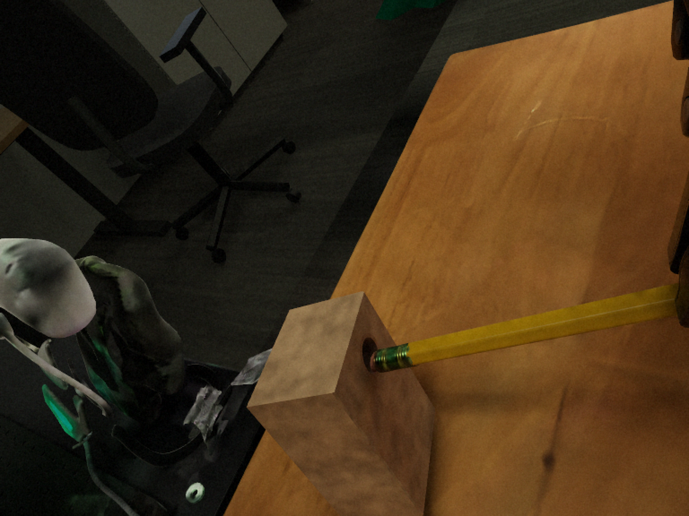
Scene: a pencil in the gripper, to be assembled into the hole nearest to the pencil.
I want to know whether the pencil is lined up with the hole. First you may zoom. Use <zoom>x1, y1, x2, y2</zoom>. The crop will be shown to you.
<zoom>320, 310, 460, 450</zoom>
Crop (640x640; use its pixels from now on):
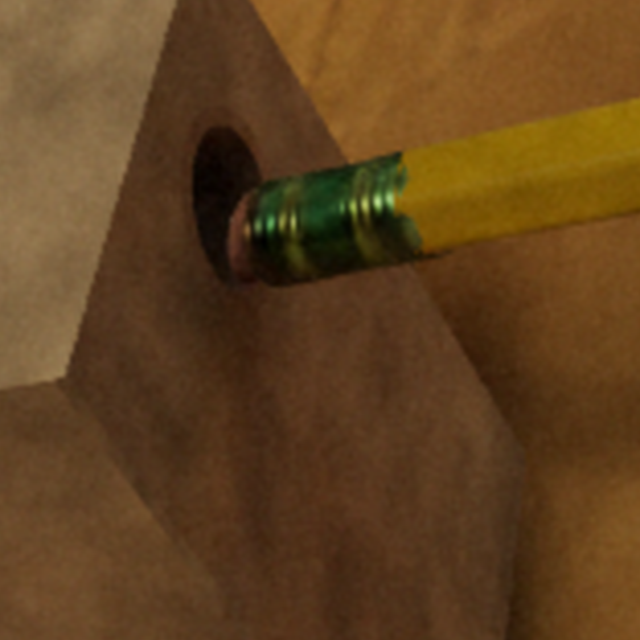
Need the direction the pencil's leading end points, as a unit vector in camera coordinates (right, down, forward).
[-0.72, 0.28, 0.63]
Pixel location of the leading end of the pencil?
(240, 242)
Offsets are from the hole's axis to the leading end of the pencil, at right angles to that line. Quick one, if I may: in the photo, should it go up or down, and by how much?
Up, 2.7 mm
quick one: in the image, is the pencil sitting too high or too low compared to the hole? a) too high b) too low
b
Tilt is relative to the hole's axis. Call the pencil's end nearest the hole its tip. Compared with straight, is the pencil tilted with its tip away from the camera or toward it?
It's tilted with its tip away from the camera.
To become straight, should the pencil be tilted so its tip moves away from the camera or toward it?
It should be tilted so its tip moves toward the camera.
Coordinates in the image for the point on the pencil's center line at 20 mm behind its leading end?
(445, 200)
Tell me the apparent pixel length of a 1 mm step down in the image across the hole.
12.7
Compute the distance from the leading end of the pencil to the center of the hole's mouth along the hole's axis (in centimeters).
0.07
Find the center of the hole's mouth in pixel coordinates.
(232, 208)
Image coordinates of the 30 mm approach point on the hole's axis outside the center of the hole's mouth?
(586, 139)
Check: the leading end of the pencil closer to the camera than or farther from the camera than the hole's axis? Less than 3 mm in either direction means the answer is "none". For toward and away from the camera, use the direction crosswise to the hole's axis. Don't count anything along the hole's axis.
none
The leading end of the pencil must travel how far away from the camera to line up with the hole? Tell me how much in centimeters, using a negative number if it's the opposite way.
0.11
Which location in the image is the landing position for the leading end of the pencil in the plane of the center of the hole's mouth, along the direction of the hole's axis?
(233, 243)
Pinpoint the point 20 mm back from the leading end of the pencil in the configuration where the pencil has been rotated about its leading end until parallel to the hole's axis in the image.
(474, 198)
